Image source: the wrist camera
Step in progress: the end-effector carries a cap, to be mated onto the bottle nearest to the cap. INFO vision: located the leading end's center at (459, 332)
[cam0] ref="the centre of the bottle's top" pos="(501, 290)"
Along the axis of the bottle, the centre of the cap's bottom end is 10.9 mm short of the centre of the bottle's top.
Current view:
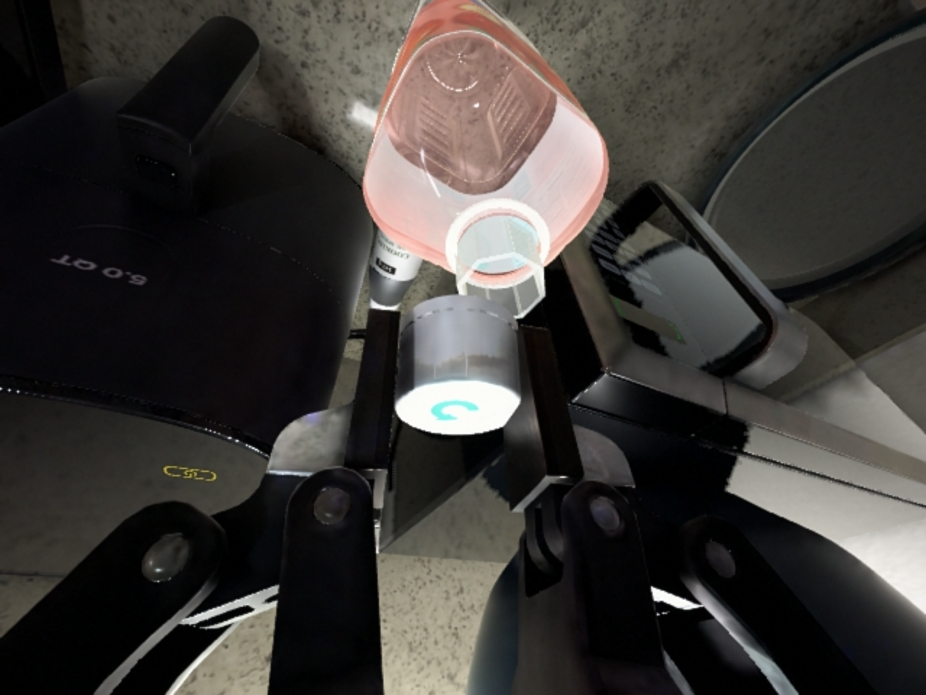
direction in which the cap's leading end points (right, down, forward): [-0.01, -0.83, 0.56]
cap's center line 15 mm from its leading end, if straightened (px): (462, 377)
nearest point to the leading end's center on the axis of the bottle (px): (506, 317)
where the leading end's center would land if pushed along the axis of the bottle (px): (457, 305)
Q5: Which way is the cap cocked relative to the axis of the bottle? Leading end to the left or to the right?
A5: right
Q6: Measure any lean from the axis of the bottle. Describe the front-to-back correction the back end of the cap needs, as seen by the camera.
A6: Leaning toward the camera
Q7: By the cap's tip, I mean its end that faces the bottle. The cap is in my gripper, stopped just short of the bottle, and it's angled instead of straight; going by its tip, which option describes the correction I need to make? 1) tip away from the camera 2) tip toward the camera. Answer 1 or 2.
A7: 1
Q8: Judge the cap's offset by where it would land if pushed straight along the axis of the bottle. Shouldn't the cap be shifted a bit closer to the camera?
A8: Yes
